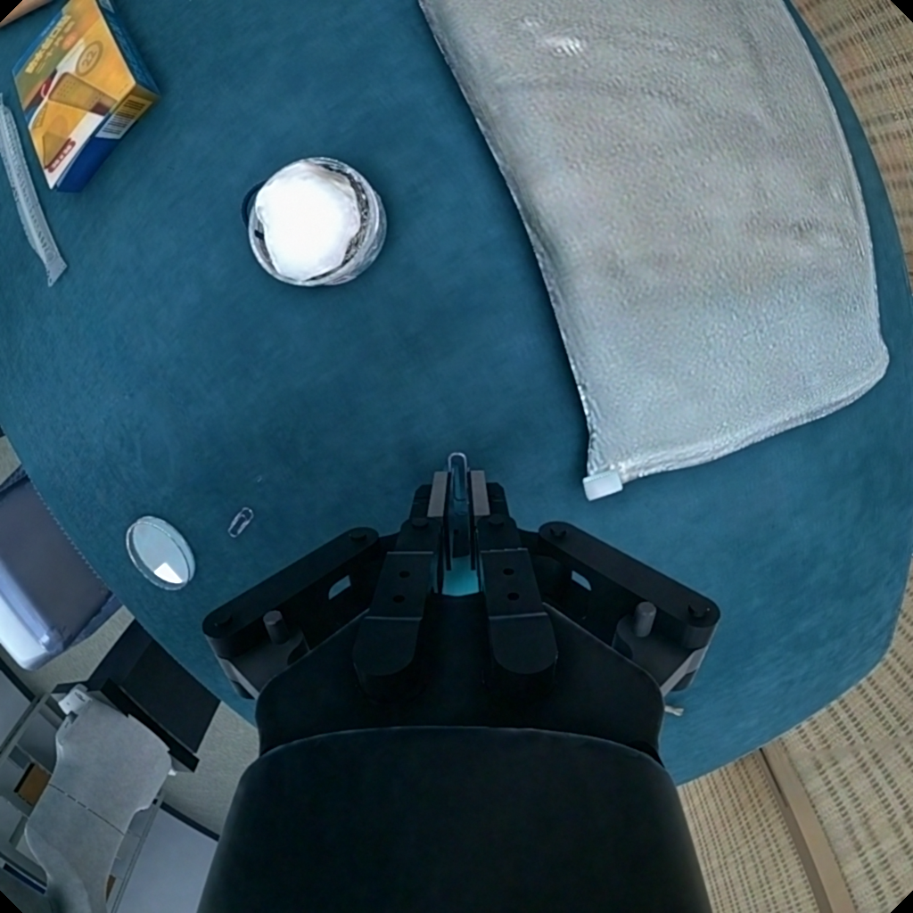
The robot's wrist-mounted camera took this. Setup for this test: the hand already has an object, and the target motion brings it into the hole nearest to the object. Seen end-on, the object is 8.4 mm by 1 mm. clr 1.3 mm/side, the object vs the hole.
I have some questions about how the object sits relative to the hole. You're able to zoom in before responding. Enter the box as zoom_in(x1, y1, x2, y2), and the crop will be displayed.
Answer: zoom_in(410, 440, 530, 560)
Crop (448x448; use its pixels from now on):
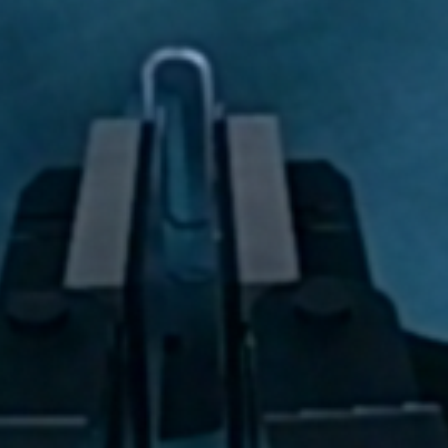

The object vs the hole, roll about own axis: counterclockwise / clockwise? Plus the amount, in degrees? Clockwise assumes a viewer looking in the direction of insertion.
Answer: clockwise, 1°

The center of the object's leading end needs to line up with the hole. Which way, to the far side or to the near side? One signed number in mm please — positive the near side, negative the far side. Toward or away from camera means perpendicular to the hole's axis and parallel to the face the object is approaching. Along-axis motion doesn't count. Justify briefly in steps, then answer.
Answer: Leading end at x=192, y=285, hole at x=133, y=342
Gap along the axis ≈ 2.9 mm
Pushed straight in, it lands at x=191, y=307
Its miss has a component of 36.8 px to the far side
Scale that way ≈ 4.72 px/mm
Offset = 36.8 / 4.72 = 7.8 mm
=> 7.8

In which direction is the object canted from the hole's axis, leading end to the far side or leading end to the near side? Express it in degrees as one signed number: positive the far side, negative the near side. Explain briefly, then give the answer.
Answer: Leading end at x=192, y=285
20 mm back along its center line: x=184, y=122
If it were straight, that would be at x=197, y=122
The difference has a component of 0.7 px to the far side
At about 3.88 px/mm, that's 0.7 / 3.88 = 0.2 mm
Its tail end leans asin(0.2 / 20) = 1° that way, so its leading end points to the near side
=> -1

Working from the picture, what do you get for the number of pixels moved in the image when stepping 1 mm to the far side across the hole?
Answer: 4.9
